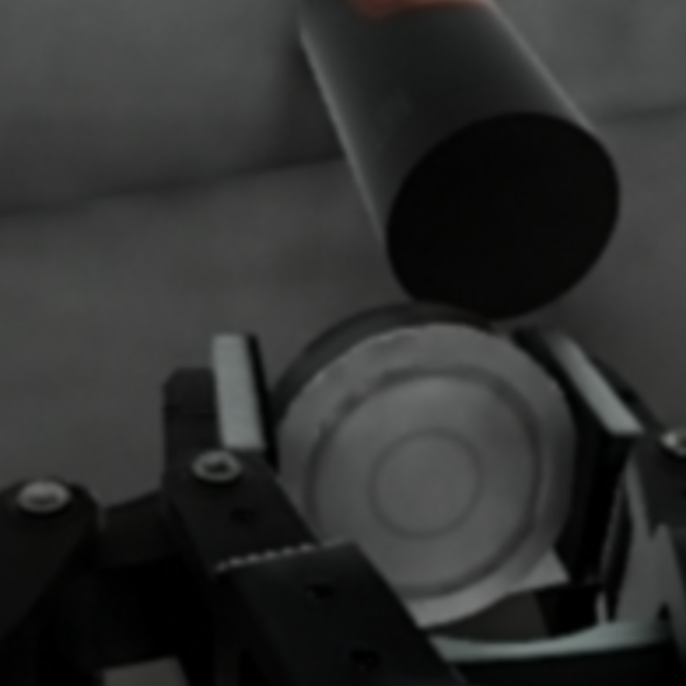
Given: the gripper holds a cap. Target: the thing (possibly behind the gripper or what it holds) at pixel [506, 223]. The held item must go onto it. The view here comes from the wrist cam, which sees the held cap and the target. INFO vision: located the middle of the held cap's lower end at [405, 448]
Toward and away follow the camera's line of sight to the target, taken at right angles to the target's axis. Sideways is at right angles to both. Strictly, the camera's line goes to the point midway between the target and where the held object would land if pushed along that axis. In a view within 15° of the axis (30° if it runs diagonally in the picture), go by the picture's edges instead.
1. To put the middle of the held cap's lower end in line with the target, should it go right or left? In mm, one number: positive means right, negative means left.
26.2
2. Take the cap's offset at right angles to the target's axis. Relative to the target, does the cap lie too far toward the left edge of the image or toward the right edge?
It lies too far toward the left edge.
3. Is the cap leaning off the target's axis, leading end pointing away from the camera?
yes
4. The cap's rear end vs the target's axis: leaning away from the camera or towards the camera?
towards
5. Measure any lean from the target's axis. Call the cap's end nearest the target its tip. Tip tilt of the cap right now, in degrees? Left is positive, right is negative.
+8.2°
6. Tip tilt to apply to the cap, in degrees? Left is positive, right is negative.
-8.2°
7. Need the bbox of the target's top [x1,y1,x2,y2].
[384, 111, 621, 322]
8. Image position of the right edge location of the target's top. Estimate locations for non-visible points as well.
[618, 172]
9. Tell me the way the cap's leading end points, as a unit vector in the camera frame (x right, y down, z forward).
[0.01, -0.17, 0.99]
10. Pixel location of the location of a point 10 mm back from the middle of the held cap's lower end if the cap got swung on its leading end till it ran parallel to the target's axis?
[421, 503]
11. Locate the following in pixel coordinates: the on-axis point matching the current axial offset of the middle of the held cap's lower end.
[591, 386]
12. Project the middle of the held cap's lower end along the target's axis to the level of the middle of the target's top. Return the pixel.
[350, 275]
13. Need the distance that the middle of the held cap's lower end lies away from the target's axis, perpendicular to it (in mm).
26.4
